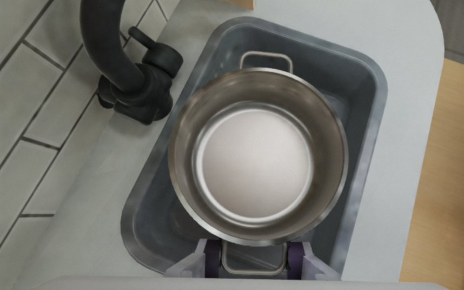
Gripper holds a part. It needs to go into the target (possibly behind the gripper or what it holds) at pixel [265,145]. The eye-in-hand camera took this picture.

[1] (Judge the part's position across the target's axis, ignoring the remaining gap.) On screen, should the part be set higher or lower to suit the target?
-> higher
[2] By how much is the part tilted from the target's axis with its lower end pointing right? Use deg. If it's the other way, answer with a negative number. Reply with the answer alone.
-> -5
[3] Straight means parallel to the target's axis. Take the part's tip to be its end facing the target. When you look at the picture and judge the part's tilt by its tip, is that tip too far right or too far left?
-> The tip is too far left.
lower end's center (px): (256, 161)
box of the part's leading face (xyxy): [194, 104, 316, 226]
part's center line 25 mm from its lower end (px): (258, 156)
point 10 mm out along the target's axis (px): (266, 142)
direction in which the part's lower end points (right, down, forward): [-0.12, 0.31, 0.94]
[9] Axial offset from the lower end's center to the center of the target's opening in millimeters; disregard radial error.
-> Unclear when looking along the axis: roughly 0 to 24 mm. A look from the side would help.
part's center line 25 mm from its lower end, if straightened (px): (256, 156)
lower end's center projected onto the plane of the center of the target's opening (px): (257, 162)
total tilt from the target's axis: 5 deg
